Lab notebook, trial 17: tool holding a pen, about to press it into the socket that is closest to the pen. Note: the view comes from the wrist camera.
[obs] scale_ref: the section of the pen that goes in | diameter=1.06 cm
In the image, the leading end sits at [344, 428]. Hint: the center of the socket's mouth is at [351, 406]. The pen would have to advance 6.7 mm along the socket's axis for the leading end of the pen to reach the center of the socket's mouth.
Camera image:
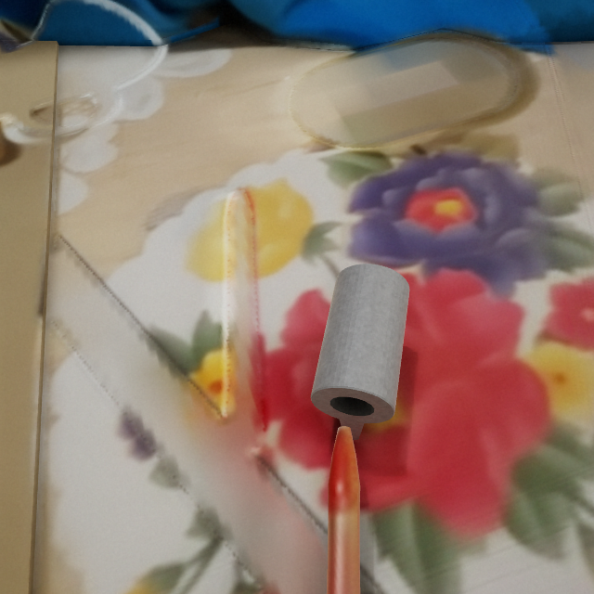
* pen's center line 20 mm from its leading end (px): [344, 487]
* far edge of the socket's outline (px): [350, 415]
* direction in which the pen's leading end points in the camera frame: [0.06, -0.81, 0.58]
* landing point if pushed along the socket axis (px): [347, 410]
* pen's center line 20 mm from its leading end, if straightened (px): [334, 486]
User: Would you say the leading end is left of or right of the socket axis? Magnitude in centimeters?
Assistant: 0.13 cm left
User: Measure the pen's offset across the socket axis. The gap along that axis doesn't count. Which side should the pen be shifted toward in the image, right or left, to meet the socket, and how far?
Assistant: Right, 1.3 mm
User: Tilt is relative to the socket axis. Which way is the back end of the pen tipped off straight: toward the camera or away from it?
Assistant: The back end is tipped toward the camera.
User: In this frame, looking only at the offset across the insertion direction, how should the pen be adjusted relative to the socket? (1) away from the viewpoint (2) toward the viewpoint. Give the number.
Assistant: 2
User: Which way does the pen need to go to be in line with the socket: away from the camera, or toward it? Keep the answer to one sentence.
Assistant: It needs to go toward the camera.
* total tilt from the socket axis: 9°
